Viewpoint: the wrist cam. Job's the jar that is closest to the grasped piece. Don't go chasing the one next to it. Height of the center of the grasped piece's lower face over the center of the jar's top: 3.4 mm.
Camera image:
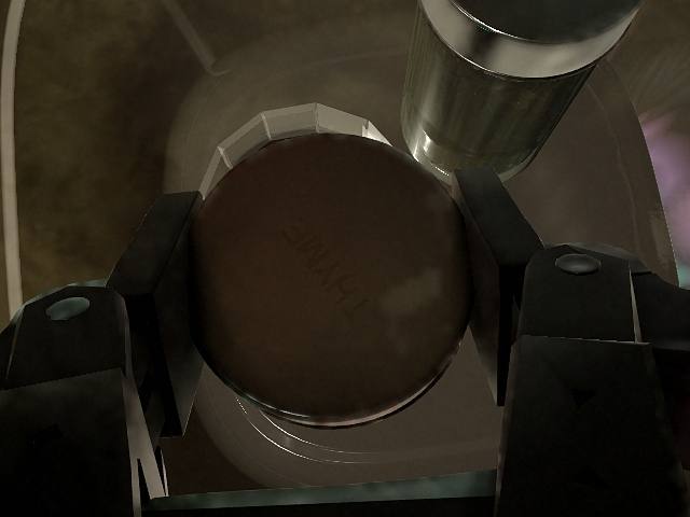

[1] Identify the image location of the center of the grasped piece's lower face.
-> (332, 289)

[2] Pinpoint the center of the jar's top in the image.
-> (305, 205)

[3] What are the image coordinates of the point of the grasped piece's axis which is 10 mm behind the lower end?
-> (328, 276)

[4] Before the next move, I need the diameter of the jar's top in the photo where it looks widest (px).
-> 218

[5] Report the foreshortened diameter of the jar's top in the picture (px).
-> 206

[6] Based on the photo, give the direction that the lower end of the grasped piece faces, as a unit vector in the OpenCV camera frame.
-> [0.05, 0.24, 0.97]

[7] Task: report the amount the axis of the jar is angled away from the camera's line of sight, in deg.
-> 17.3

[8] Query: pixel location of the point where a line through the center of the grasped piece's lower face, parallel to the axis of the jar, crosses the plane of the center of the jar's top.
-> (332, 293)

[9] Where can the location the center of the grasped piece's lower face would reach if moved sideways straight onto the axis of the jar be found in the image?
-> (304, 199)

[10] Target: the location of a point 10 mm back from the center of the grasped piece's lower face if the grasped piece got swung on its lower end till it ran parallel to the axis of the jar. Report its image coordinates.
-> (330, 277)

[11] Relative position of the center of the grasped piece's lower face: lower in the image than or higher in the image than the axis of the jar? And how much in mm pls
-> 15 mm lower

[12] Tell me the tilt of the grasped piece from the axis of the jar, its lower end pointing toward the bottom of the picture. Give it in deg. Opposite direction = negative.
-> 1.0

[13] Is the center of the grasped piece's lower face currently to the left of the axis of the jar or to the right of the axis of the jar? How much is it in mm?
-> 5 mm right
